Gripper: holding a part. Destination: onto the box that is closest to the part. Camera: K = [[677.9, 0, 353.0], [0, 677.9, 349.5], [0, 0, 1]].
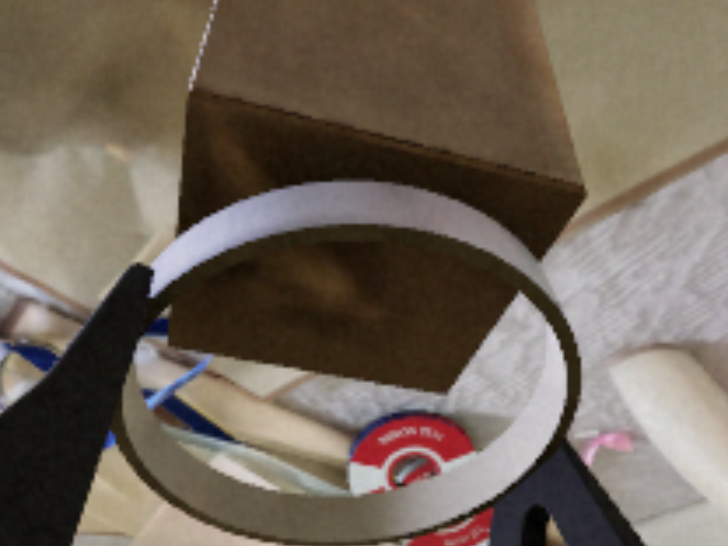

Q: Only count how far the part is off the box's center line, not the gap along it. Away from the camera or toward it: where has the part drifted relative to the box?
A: Away from it
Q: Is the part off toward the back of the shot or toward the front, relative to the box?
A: Toward the back
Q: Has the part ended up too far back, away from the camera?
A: Yes
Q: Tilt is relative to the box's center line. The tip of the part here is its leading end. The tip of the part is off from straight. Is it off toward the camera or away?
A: away
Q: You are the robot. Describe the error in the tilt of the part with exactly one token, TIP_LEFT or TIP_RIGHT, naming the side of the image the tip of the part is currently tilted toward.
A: TIP_LEFT
